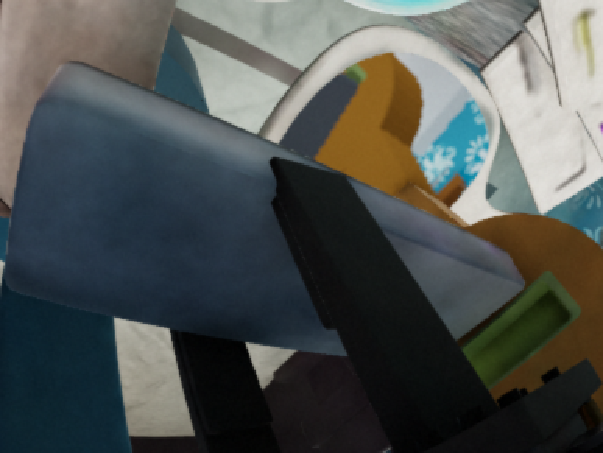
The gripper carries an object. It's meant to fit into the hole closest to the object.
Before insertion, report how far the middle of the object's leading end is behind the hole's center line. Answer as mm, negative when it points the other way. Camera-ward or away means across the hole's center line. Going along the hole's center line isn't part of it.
16.8

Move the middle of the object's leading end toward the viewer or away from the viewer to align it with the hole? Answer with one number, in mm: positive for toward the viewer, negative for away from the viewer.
16.8

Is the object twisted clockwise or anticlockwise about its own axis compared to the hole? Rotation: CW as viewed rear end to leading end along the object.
Clockwise

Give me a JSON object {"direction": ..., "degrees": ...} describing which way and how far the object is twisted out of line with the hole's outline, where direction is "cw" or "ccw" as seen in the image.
{"direction": "cw", "degrees": 6}

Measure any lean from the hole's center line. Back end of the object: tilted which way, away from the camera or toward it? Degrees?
Away from the camera, 7°

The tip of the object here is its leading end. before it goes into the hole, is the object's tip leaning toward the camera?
yes

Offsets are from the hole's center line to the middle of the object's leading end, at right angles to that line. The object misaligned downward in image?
No

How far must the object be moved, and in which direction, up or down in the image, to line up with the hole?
13.1 mm down

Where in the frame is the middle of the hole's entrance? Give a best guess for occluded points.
(500, 346)

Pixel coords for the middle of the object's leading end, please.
(465, 310)

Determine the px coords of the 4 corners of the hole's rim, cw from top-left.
(436, 370), (542, 278), (573, 316), (458, 408)

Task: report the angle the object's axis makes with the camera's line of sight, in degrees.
36 deg

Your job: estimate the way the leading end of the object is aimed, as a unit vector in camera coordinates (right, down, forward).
[0.74, 0.27, 0.61]

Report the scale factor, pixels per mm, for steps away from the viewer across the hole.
2.1

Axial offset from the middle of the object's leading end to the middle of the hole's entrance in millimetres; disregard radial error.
7.6 mm

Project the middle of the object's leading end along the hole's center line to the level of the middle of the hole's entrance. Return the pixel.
(473, 312)
